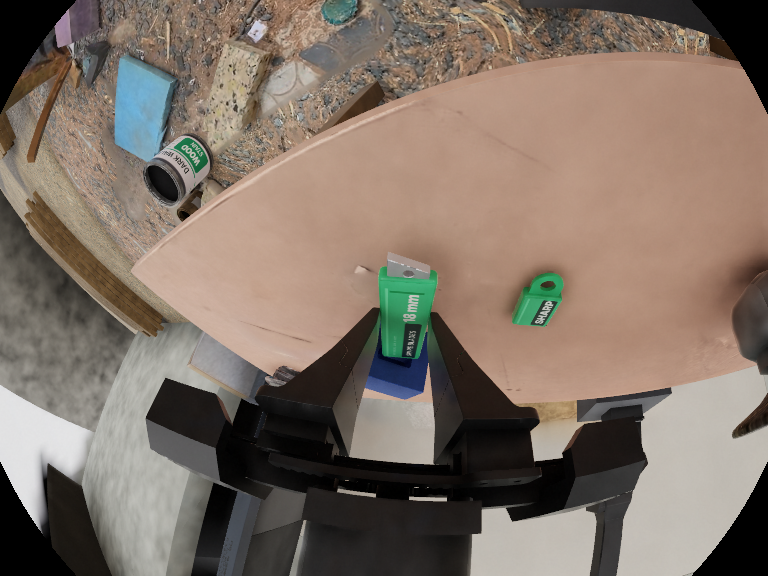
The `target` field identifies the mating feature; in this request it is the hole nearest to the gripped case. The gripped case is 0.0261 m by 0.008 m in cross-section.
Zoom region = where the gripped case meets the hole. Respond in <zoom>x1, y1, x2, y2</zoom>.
<zoom>350, 230, 540, 420</zoom>
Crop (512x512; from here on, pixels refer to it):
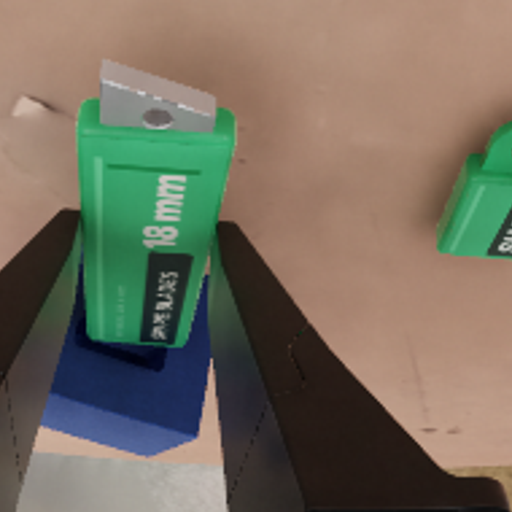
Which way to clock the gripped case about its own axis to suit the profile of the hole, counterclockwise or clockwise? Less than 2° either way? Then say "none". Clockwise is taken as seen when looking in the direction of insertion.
Clockwise
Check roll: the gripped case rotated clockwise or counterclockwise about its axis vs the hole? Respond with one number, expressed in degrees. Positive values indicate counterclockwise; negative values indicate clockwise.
6.4
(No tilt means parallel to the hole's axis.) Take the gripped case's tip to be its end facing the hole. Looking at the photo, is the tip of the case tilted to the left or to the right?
To the right.
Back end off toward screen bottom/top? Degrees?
Toward screen top, 3.4°
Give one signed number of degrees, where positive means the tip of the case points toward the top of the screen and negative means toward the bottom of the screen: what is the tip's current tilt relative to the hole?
-3.4
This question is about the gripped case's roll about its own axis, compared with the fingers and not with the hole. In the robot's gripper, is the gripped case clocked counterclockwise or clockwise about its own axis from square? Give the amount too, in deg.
0.1° clockwise
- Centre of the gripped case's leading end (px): [137, 331]
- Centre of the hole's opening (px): [121, 345]
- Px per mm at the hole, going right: 3.4
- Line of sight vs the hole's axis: 27.2°
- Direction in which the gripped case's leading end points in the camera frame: [0.02, 0.56, 0.82]
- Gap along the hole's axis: 11.0 mm
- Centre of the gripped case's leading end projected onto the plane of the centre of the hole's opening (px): [122, 343]
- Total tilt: 20.4°
